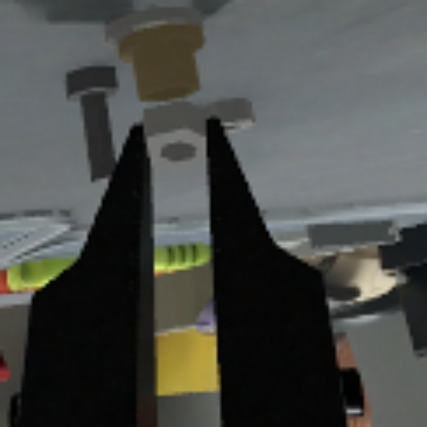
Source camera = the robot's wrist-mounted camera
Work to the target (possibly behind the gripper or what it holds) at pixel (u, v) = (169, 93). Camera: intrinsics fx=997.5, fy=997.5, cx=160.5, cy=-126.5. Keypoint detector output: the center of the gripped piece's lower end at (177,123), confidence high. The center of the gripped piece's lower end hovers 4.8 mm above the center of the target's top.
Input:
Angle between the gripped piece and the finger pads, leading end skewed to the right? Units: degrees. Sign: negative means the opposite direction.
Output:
0
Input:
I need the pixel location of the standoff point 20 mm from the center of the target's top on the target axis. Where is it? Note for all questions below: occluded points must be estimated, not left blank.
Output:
(192,225)
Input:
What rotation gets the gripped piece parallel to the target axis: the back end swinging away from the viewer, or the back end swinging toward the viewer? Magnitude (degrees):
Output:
21° away
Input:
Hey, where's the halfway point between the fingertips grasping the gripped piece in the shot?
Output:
(177,119)
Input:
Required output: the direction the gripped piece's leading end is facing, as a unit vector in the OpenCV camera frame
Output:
[-0.03, -0.69, 0.72]
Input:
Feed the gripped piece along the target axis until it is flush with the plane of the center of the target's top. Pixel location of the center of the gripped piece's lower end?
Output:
(171,92)
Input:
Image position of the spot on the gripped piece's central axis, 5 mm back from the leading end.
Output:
(178,151)
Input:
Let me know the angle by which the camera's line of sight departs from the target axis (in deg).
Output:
77
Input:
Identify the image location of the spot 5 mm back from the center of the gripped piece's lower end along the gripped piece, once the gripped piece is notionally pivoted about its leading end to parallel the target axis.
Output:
(182,155)
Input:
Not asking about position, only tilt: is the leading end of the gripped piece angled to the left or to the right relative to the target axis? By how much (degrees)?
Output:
7° right
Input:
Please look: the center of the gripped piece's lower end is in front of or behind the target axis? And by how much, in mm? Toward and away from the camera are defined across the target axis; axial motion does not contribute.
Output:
Hard to tell from this view: somewhere between 8 mm in front and 3 mm behind. I'd look again from closer, or from another side.
